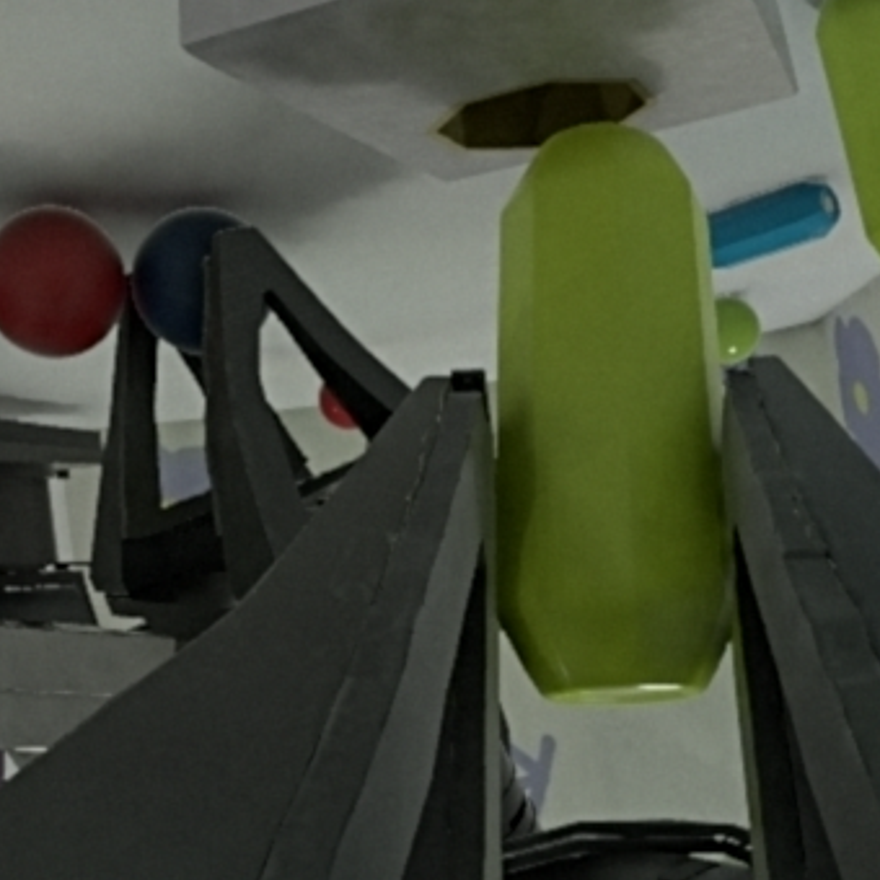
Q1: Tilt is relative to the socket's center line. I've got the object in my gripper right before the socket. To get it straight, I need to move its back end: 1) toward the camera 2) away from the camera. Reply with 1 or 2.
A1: 2
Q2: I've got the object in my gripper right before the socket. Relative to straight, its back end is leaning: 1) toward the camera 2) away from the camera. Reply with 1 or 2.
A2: 1
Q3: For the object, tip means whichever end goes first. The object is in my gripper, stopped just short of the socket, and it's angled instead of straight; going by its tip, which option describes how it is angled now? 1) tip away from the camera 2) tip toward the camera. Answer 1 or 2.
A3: 1
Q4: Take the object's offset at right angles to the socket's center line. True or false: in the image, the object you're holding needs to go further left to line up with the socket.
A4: True
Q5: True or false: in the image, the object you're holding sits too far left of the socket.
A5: False
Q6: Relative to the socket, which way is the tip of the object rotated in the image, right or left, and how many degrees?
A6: Right, 7.7 degrees
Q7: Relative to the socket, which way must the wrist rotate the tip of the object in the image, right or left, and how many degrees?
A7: Left, 7.7 degrees
